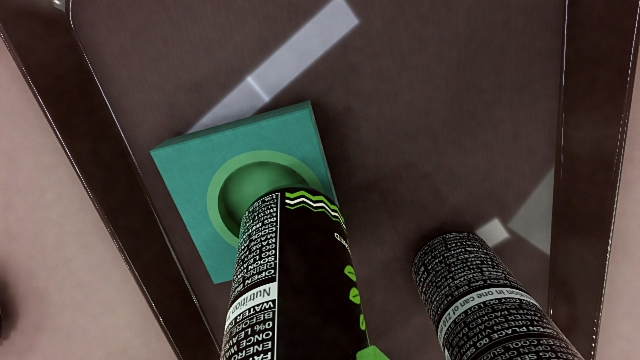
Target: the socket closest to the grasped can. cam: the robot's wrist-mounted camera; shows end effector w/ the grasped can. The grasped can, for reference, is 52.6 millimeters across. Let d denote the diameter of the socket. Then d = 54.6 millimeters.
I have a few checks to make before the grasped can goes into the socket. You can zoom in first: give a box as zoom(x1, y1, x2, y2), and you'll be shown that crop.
zoom(210, 50, 520, 360)
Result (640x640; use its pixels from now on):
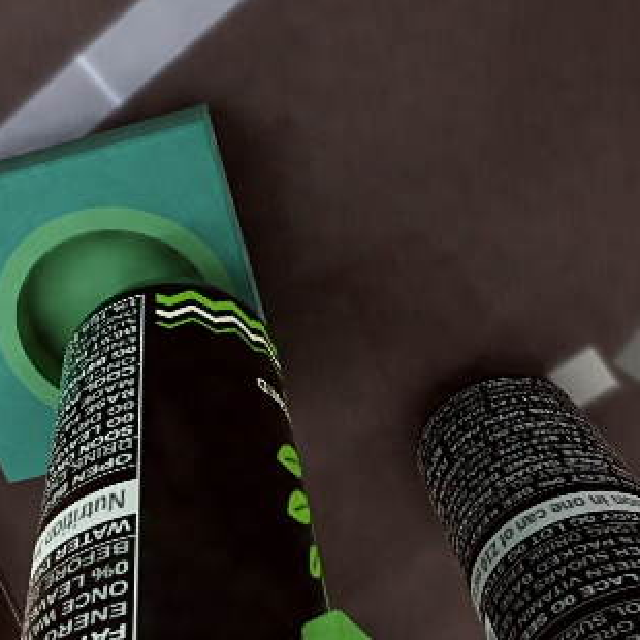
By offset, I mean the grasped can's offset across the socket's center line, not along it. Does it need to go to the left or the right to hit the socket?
left
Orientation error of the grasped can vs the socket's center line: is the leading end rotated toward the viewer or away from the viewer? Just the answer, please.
toward
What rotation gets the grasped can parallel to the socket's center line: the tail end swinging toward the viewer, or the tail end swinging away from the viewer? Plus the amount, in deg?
toward, 12 degrees
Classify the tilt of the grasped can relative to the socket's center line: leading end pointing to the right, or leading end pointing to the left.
left
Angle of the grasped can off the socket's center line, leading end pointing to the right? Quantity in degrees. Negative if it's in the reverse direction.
-7
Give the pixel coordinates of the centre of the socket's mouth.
(117, 324)
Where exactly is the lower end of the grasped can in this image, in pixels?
(171, 341)
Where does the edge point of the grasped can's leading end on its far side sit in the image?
(155, 398)
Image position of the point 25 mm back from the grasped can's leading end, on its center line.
(173, 413)
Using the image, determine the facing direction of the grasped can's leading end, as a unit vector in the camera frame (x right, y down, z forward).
[-0.08, -0.59, 0.81]
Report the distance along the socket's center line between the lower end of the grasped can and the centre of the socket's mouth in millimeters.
8 mm
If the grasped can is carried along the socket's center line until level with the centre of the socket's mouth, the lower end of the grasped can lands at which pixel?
(173, 326)
